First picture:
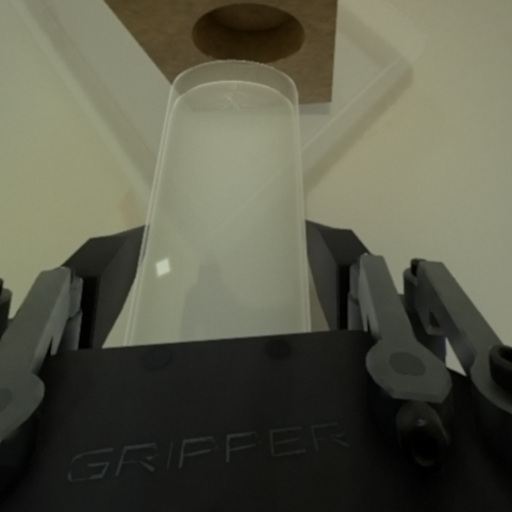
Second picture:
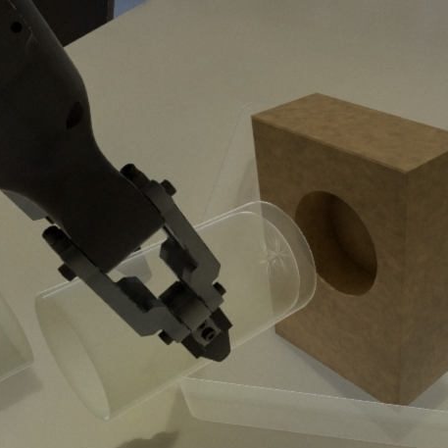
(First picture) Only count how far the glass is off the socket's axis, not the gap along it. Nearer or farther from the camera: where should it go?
farther

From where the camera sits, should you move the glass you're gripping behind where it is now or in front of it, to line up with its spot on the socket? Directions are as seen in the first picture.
Behind

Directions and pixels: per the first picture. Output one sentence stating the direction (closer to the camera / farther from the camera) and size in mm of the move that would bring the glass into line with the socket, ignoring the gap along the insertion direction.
Move it 8.7 mm farther from the camera.

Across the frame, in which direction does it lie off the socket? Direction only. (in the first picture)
left
